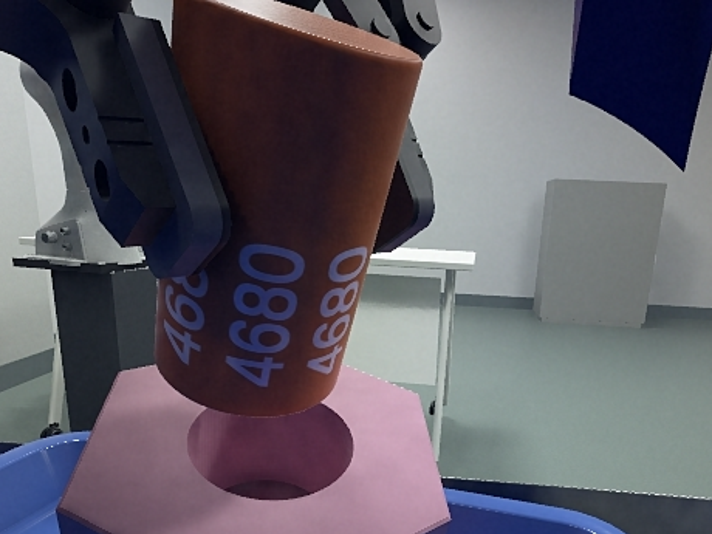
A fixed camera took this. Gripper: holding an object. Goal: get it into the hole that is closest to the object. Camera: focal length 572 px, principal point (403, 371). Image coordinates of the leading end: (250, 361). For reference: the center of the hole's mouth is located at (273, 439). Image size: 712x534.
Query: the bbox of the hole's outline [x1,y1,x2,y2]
[186, 390, 353, 500]
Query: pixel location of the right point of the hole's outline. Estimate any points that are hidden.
(353, 442)
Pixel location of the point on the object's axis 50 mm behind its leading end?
(283, 160)
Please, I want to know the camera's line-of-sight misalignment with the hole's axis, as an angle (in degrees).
48°
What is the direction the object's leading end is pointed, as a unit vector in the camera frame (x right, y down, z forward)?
[-0.28, 0.80, 0.53]
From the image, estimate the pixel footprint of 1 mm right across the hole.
3.7
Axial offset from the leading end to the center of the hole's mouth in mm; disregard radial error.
25 mm
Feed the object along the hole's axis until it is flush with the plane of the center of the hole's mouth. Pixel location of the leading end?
(245, 437)
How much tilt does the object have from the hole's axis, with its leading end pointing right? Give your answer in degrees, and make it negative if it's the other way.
-5
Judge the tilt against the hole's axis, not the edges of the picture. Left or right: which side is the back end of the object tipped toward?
Right
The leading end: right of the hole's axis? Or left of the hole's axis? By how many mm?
left, 7 mm
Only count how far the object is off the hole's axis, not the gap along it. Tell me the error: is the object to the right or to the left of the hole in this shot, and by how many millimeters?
To the left, 7 millimeters
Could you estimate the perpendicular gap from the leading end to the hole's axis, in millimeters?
7 mm
